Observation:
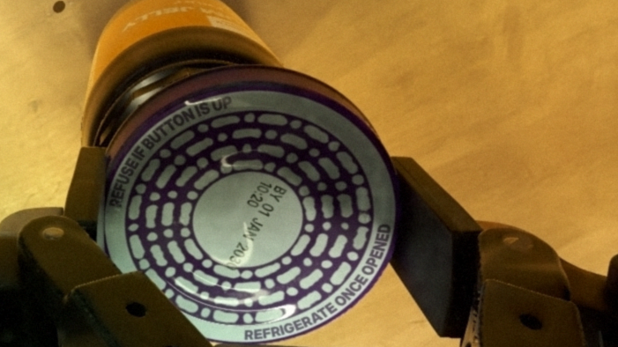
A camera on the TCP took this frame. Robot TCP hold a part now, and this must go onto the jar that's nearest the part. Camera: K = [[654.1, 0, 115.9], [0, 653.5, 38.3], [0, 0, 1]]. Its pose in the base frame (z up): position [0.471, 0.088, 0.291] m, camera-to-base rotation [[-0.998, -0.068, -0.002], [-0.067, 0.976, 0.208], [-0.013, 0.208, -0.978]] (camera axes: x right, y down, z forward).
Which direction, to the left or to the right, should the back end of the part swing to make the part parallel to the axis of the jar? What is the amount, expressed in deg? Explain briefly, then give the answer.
Leading end at [241, 200]
10 mm back along its center line: [248, 225]
If it were straight, that would be at [250, 221]
The difference has a component of 2.3 px to the left
At about 4.68 px/mm, that's 2.3 / 4.68 = 0.5 mm
Its back end leans asin(0.5 / 10) = 3° that way, so its leading end points to the right
Answer: Right, 3°

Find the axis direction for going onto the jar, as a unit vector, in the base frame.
[0.00, 0.00, -1.00]

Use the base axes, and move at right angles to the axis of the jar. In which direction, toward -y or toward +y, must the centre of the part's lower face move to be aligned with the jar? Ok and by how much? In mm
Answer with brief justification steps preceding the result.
Move to the right ≈ -6.6 mm, along [-0.92, -0.39, 0.00]
Move further from the camera ≈ 3.4 mm, along [-0.39, 0.92, 0.00]
y: -6.6 × -0.39 + 3.4 × 0.92 = 5.7 mm
Answer: +y, 5.7 mm

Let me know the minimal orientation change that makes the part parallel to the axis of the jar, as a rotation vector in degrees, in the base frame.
[6, -1, 0]

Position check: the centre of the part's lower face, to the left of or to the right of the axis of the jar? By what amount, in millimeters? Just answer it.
Right, 6.6 mm

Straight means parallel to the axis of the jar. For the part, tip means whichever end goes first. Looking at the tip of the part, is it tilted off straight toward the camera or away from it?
Toward

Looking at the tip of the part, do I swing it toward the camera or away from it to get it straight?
Away

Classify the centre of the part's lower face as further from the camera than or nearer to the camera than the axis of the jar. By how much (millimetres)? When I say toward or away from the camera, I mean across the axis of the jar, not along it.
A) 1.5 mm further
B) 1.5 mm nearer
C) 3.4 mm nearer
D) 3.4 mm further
C

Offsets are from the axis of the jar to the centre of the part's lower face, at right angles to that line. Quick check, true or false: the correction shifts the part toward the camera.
False

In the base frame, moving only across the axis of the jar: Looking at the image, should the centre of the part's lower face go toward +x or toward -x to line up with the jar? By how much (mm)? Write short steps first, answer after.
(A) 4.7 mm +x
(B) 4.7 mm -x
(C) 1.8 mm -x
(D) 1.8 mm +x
Move to the right ≈ -6.6 mm, along [-0.92, -0.39, 0.00]
Move further from the camera ≈ 3.4 mm, along [-0.39, 0.92, 0.00]
x: -6.6 × -0.92 + 3.4 × -0.39 = 4.7 mm
Answer: A
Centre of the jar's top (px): [207, 182]
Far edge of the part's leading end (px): [280, 315]
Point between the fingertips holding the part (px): [232, 180]
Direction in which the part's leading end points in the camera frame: [0.03, -0.30, 0.95]
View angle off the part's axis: 32°
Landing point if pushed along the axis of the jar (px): [227, 163]
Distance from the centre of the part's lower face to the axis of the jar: 7.4 mm
